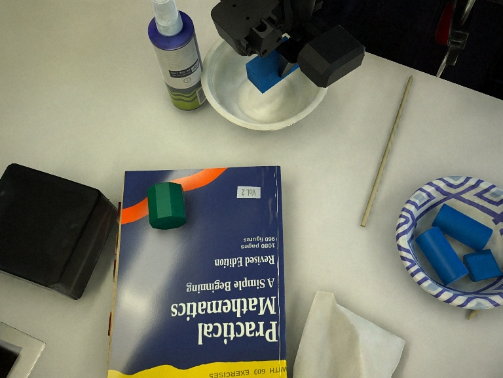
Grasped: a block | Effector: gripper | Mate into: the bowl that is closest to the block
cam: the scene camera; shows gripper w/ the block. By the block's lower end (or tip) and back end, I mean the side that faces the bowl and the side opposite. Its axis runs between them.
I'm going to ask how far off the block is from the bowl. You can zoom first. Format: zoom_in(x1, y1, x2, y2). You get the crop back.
zoom_in(160, 0, 410, 250)
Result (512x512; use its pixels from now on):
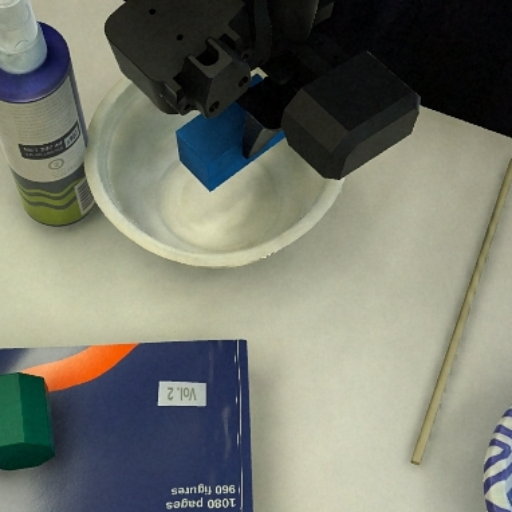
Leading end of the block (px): x=234, y=147
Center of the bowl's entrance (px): x=215, y=148
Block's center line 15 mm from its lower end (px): x=233, y=132
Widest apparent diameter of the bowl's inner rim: 236 px
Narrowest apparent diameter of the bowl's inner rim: 199 px
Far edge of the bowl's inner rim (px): x=211, y=51
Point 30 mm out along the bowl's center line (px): x=213, y=118
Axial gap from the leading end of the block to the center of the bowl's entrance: 2.6 mm
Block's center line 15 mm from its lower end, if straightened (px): x=233, y=132
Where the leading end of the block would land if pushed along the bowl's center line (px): x=234, y=150
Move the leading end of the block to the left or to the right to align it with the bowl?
Left
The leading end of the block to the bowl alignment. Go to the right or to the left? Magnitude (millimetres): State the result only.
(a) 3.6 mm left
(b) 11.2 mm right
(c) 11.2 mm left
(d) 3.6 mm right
c
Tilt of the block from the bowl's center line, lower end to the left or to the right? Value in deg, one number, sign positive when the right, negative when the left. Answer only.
1
